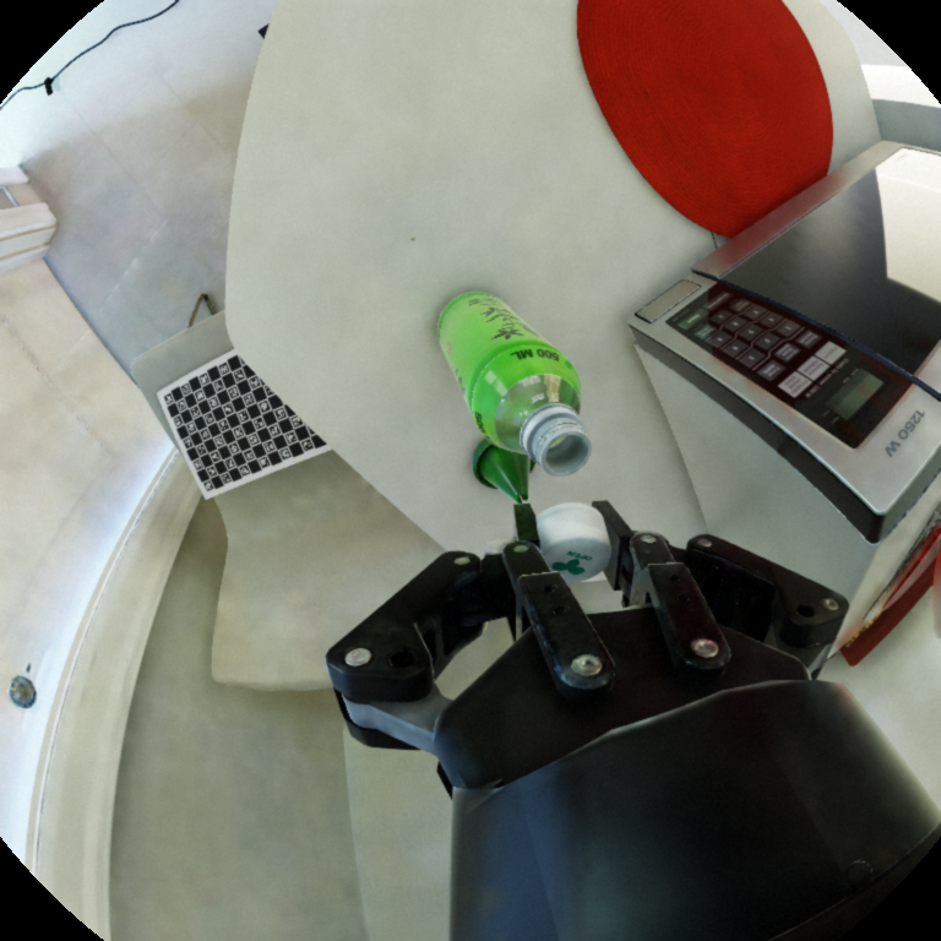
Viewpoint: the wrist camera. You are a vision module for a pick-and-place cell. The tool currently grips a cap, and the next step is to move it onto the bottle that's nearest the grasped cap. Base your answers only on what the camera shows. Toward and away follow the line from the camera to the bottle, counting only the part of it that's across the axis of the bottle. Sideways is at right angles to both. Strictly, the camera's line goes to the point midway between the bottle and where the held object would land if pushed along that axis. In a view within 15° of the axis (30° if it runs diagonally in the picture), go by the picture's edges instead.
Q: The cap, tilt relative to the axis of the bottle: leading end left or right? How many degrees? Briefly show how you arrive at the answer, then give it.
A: Leading end at (566, 527)
10 mm back along its center line: (570, 547)
If it were straight, that would be at (576, 545)
The difference has a component of 5.7 px left
At about 2.66 px/mm, that's 5.7 / 2.66 = 2.1 mm
Its tail end leans asin(2.1 / 10) = 12° that way, so its leading end points right
Final answer: Right, 12 degrees

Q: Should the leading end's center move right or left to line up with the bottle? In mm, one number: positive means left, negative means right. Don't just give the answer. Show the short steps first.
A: Leading end at (566, 527), bottle at (567, 454)
Gap along the axis ≈ 37.0 mm
Pushed straight on, it lands at (536, 472)
Its miss has a component of 35.2 px left
Scale that way ≈ 2.18 px/mm
Offset = 35.2 / 2.18 = 16.1 mm
Final answer: -16.1
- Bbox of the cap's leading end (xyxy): [529, 500, 603, 551]
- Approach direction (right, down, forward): [-0.20, -0.58, 0.79]
